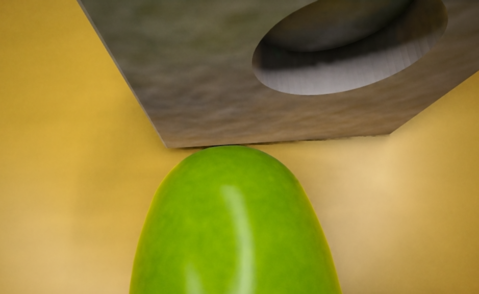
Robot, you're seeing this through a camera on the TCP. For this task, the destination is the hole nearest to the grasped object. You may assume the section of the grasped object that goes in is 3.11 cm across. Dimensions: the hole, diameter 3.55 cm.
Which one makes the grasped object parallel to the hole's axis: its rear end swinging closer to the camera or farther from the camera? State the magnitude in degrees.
Closer, 5 degrees
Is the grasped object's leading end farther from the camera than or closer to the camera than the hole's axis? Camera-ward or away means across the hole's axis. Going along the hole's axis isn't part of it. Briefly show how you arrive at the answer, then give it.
Leading end at x=225, y=149, hole at x=341, y=54
Gap along the axis ≈ 16.4 mm
Pushed straight in, it lands at x=220, y=76
Its miss has a component of 1.6 px farther from the camera
Scale that way ≈ 2.49 px/mm
Offset = 1.6 / 2.49 = 0.6 mm
Final answer: Farther
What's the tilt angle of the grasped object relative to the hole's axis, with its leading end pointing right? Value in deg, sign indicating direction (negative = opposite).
1
